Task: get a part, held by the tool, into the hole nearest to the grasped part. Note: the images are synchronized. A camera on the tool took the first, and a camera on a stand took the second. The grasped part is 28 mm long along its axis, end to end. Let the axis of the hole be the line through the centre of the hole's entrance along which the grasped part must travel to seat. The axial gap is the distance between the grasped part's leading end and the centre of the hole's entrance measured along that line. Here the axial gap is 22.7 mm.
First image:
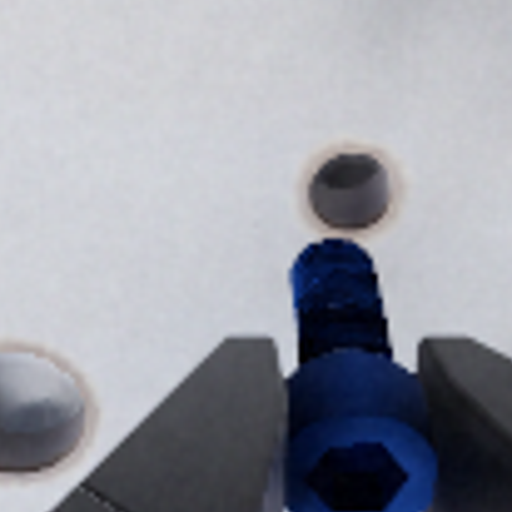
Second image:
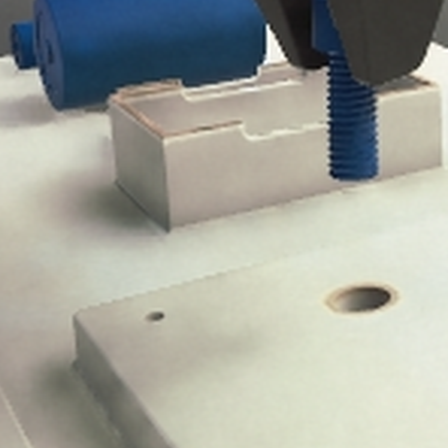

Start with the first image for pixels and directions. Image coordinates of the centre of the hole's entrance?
[350, 192]
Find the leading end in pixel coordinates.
[332, 271]
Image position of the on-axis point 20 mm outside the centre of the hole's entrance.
[367, 288]
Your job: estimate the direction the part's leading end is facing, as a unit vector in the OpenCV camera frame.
[0.02, -0.50, 0.87]
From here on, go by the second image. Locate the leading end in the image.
[354, 175]
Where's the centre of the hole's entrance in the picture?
[362, 298]
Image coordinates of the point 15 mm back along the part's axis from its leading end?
[353, 79]
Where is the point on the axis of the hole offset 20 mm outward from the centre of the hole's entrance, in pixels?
[356, 180]
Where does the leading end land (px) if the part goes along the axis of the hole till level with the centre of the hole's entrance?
[360, 312]
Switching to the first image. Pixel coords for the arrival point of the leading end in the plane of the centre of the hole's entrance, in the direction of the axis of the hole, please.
[318, 163]
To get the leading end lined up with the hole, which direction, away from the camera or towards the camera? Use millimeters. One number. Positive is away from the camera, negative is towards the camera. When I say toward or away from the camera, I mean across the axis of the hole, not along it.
4.0
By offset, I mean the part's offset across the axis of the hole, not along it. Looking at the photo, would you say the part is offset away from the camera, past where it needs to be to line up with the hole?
No
